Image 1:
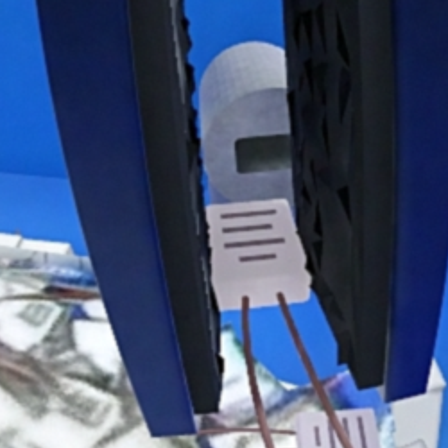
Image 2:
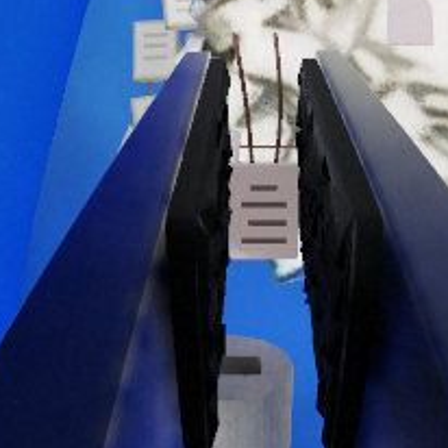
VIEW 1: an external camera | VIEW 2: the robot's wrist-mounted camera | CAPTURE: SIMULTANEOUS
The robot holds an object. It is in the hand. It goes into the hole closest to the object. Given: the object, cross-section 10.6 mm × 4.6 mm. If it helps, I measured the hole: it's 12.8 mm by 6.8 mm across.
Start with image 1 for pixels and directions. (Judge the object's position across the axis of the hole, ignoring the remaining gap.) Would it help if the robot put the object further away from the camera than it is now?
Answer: Yes
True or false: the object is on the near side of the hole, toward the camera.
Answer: True
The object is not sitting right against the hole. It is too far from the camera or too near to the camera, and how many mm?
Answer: Too near to the camera, by 3.8 mm.
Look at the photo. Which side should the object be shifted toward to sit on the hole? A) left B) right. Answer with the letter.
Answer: B
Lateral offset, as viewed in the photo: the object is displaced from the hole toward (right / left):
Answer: Left
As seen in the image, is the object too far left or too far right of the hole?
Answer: Too far left
